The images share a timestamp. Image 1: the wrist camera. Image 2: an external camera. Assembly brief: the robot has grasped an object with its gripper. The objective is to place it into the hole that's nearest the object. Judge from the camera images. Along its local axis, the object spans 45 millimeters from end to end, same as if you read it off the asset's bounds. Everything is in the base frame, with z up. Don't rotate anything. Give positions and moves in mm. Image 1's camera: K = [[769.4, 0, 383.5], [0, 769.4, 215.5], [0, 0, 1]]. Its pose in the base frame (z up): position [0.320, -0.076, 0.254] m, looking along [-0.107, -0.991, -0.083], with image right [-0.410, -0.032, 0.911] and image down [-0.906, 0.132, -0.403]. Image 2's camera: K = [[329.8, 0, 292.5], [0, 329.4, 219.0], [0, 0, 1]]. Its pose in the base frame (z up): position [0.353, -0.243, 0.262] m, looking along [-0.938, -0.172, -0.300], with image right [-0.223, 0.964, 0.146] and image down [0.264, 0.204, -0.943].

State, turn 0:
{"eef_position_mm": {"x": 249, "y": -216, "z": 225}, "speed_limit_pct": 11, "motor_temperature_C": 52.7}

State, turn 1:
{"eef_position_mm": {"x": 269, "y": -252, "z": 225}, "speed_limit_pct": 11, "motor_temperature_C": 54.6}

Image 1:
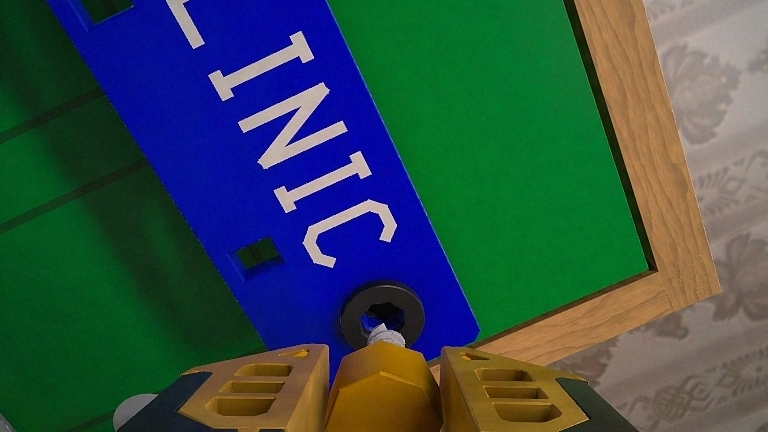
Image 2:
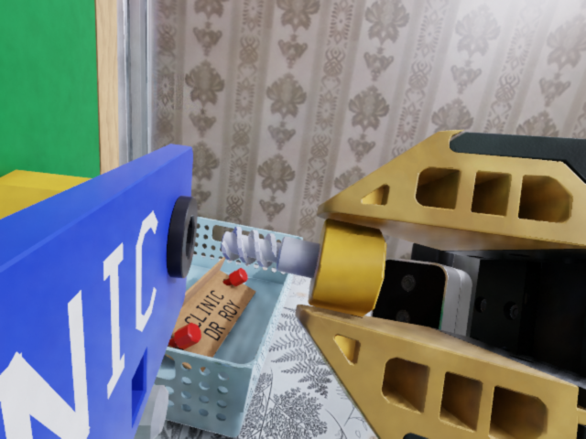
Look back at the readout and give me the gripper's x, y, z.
{"x": 269, "y": -252, "z": 225}
